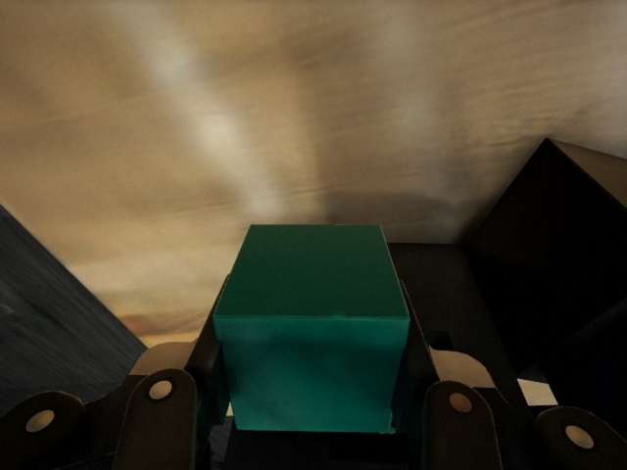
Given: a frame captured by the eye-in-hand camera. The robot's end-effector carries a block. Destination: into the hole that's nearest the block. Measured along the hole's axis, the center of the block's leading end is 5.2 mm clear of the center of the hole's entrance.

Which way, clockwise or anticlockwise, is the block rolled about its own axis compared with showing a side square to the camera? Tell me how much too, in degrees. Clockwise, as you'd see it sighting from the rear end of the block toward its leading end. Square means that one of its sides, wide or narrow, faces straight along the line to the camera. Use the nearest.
clockwise, 2 degrees
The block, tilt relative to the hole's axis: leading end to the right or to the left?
right
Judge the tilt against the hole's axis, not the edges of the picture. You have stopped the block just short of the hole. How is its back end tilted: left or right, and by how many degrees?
Left, 3°
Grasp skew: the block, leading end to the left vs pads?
no
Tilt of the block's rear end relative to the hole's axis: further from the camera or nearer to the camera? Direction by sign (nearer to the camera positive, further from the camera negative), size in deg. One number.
-11
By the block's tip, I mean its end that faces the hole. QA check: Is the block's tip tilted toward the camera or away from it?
The tip is tilted 11° toward the camera.
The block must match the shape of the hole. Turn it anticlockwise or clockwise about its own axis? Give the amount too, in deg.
clockwise, 1 degree
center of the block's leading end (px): [316, 369]
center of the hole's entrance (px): [397, 386]
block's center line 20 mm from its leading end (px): [315, 327]
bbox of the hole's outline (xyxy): [329, 326, 490, 467]
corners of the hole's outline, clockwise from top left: [330, 326], [449, 330], [490, 467], [329, 459]
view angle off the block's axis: 38 degrees
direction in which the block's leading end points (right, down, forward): [0.02, 0.87, 0.49]
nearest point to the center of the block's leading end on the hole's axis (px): [400, 379]
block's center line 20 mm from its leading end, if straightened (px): [316, 338]
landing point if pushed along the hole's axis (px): [316, 376]
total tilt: 12 degrees
